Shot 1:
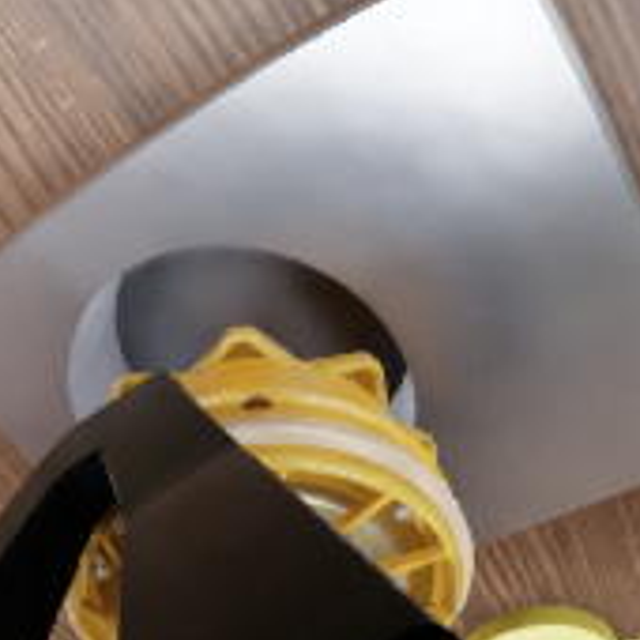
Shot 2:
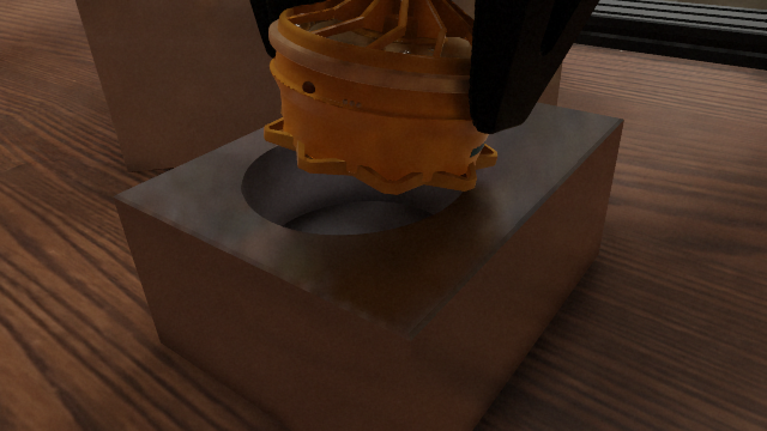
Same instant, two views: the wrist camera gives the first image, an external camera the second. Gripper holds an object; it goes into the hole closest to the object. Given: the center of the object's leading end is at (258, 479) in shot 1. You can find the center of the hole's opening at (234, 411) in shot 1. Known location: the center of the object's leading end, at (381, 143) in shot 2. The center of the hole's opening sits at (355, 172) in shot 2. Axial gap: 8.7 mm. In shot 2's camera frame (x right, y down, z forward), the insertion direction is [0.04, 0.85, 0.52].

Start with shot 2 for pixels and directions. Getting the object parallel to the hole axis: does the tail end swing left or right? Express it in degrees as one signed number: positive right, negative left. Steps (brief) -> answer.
Leading end at (381, 143)
20 mm back along its center line: (394, 53)
If it were straight, that would be at (376, 53)
The difference has a component of 18.0 px right
At about 4.9 px/mm, that's 18.0 / 4.9 = 3.7 mm
Its tail end leans asin(3.7 / 20) = 11° that way, so its leading end points left
Final answer: -11

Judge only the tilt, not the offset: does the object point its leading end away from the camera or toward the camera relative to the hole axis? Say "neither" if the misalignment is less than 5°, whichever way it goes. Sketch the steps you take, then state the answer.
If it were straight, the object would be seen about 66° from end-on
It's seen about 68° from end-on
Its tail end leans 68 - 66 = 2° away from the camera, so its leading end points toward the camera
Final answer: neither

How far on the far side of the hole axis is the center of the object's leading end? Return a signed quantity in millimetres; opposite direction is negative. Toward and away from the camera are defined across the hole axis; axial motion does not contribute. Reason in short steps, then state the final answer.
Shot 2: leading end at (381, 143), hole at (355, 172)
Shot 1: leading end at (258, 479), hole at (234, 411)
Let g be the gap along the axis, d the offset away from shot 2's camera, and s the offset to the right in shot 2
s ≈ 6.3 mm
In shot 2 it looks 5.9 mm out along the axis: 0.89 g + 0.46 d - 0.01 s = 5.9
In shot 1 it looks 8.3 mm out along the axis: 0.59 g - 0.81 d + 0.01 s = 8.3
Solving: g = 8.7 mm, d = -3.8 mm
Final answer: -3.8
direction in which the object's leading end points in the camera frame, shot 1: [-0.06, -0.65, 0.75]
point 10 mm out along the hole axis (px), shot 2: (352, 132)
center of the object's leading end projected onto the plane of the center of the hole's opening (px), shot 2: (382, 178)
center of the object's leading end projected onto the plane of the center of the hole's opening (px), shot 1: (267, 443)

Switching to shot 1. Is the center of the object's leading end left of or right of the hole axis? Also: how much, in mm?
right, 6.0 mm

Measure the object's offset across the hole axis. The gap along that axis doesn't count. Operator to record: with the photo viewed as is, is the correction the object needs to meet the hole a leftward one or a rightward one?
Leftward
